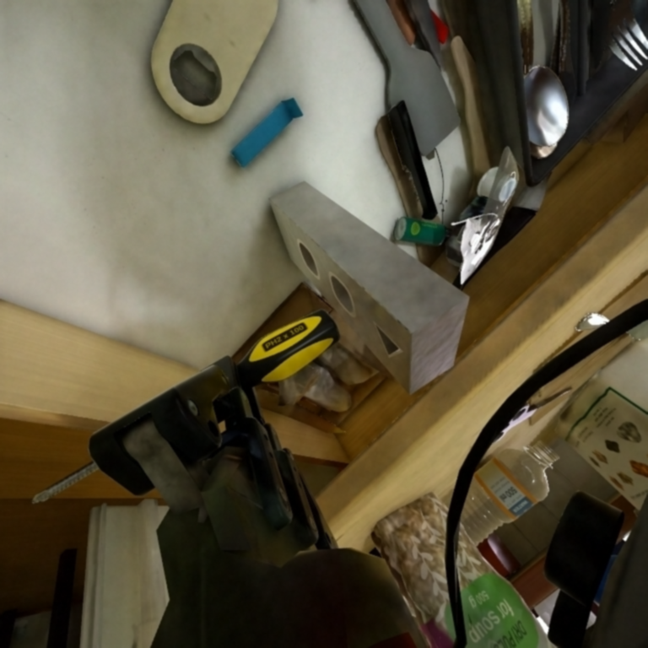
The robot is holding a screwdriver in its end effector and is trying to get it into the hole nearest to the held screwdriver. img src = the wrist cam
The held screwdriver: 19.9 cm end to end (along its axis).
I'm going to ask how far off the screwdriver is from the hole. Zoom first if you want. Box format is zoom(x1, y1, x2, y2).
zoom(230, 220, 430, 420)
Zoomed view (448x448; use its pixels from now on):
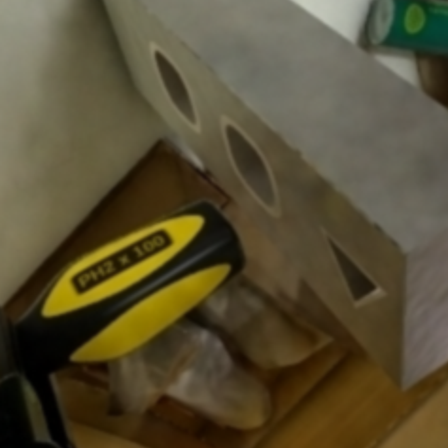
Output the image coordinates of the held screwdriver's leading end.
[231, 229]
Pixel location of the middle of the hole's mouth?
[250, 167]
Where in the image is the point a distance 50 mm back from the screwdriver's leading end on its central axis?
[84, 317]
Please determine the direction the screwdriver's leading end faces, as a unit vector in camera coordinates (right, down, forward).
[0.85, -0.50, 0.16]
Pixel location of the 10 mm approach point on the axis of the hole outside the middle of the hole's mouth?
[223, 182]
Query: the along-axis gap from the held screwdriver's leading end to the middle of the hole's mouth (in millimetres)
17.3 mm
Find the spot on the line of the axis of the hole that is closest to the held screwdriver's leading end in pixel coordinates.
[203, 193]
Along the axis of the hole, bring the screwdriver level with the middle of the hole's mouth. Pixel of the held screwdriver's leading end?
[279, 201]
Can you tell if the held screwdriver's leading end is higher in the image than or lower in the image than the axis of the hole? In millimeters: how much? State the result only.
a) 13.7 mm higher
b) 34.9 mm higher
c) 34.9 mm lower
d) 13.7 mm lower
d
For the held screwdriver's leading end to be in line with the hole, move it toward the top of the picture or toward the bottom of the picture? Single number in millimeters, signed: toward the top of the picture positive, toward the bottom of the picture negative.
13.7
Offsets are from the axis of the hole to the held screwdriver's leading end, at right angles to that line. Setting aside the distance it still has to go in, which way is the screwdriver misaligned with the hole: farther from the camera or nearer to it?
Nearer
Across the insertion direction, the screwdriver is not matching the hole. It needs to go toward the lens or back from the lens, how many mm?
Back from the lens, 9.3 mm.
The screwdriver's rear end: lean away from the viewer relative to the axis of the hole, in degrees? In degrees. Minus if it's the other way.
1
